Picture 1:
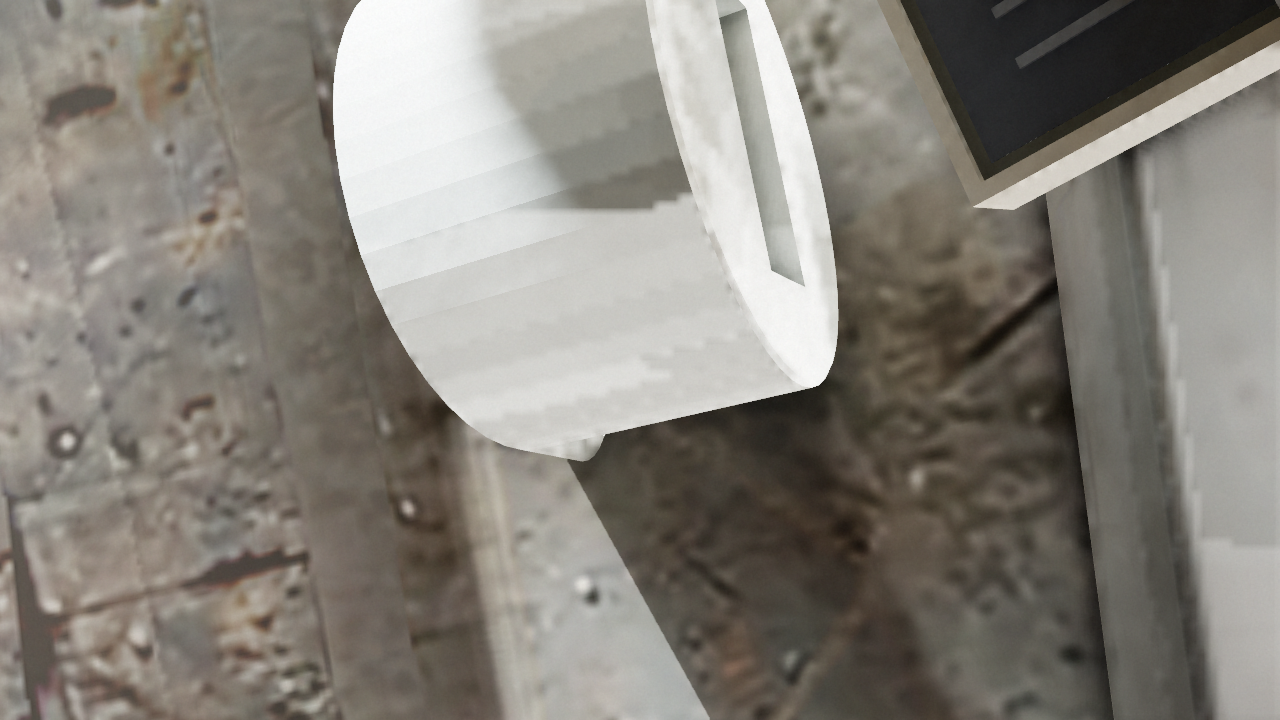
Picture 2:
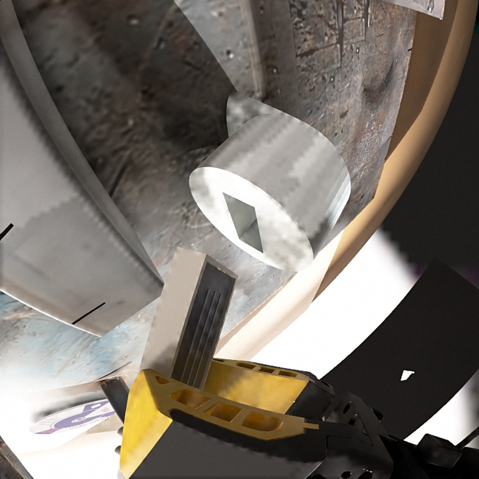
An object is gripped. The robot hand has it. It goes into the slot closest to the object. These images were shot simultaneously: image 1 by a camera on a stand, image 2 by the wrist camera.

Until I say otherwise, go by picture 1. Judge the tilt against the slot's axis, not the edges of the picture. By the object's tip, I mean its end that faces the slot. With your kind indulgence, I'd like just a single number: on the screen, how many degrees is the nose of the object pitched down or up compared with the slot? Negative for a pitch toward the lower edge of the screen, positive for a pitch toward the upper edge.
-14.9°
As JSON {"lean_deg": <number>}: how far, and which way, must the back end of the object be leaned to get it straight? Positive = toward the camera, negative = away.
{"lean_deg": -13.6}
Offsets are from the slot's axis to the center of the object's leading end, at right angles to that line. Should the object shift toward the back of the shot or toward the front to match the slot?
Toward the front
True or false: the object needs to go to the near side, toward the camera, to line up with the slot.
True
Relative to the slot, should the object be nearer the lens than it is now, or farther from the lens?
Nearer
